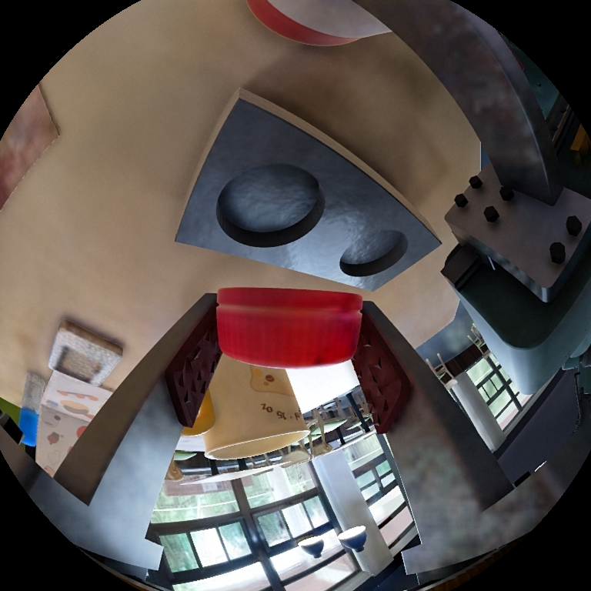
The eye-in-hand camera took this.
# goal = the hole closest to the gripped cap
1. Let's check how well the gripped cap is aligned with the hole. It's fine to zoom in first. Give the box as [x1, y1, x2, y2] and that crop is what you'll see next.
[130, 70, 490, 430]
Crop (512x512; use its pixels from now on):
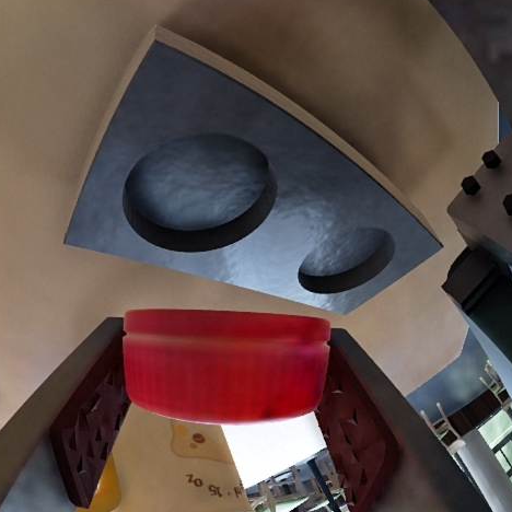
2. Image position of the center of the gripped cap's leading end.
[227, 316]
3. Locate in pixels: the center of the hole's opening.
[201, 200]
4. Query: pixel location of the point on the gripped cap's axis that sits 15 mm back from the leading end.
[224, 390]
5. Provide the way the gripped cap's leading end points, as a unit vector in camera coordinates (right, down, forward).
[0.05, -1.00, 0.03]
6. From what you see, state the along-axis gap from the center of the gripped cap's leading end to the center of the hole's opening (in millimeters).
38.9 mm
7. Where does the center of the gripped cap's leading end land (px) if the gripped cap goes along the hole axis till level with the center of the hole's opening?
[203, 194]
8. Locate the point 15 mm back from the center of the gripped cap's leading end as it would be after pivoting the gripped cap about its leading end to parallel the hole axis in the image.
[241, 387]
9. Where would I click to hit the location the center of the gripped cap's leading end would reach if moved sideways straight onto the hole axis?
[224, 322]
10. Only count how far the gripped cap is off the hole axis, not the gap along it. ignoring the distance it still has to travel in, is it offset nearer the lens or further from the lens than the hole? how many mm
nearer the lens, 2.1 mm
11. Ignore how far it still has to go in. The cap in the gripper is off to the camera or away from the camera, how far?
To the camera, 2.1 mm.
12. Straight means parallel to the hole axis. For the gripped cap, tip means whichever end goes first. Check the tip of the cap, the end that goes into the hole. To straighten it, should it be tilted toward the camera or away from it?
Away from it
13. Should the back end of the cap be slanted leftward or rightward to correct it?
It should be slanted rightward.
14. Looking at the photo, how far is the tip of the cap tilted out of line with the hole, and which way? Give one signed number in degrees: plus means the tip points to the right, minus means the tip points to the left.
13.9°
